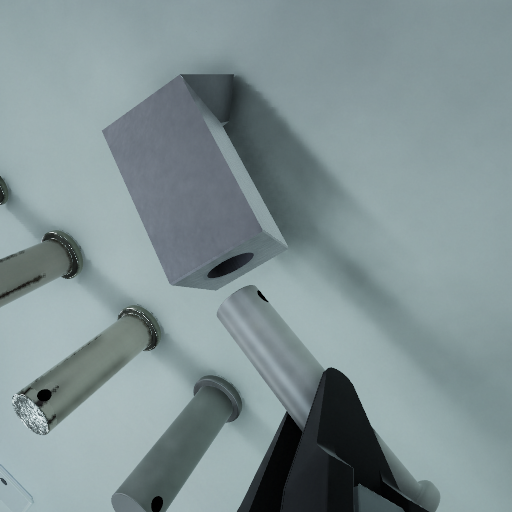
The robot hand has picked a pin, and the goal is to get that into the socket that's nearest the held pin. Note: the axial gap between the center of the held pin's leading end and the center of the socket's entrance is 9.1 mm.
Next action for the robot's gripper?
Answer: Swing the pin's back end 12 deg left and 10 deg away from the camera, pivoting on its leading end. Move the pin 2.9 mm right and 2.5 mm toward the camera. Then push it straight in.
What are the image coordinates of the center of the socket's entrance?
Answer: (230, 265)
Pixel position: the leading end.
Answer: (236, 301)
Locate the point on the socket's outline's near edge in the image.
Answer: (228, 259)
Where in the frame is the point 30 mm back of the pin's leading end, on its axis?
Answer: (307, 391)
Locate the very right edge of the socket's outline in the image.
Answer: (253, 254)
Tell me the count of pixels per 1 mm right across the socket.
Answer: 3.6
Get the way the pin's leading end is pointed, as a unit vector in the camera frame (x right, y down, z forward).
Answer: [-0.60, -0.70, 0.39]
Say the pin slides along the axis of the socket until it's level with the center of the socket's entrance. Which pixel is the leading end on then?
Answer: (222, 272)
